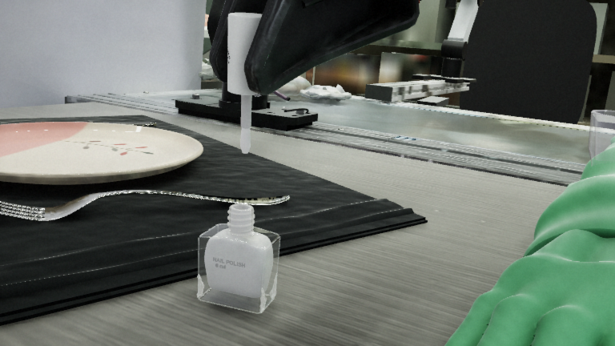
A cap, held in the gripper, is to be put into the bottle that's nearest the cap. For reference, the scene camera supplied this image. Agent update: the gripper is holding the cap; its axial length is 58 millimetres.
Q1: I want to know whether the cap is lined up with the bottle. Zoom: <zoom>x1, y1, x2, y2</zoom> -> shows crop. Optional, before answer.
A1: <zoom>190, 60, 360, 230</zoom>
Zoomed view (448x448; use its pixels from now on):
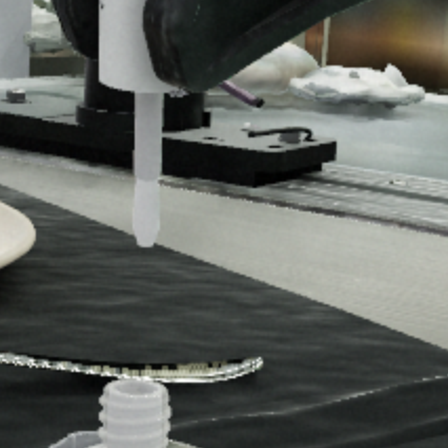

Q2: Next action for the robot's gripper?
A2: Swing the cap's back end 8° away from the camera, pivoting on its bottom. Shift the cap 2.1 mm towards the camera. Then push it straight in.

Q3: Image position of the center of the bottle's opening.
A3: (136, 387)

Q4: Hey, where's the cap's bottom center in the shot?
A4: (145, 244)

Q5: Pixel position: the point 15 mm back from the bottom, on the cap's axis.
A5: (147, 155)

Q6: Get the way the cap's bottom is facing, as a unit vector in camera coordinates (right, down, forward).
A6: [-0.06, 0.93, 0.36]

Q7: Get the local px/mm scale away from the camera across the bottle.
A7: 1.8

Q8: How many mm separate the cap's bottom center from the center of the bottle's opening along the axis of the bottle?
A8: 23.7 mm

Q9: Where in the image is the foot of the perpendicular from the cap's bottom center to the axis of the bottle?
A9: (143, 247)

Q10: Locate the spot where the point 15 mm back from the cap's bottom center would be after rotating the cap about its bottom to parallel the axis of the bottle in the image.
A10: (150, 153)

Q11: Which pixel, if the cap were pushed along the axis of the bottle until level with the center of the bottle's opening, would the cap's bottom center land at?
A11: (138, 383)
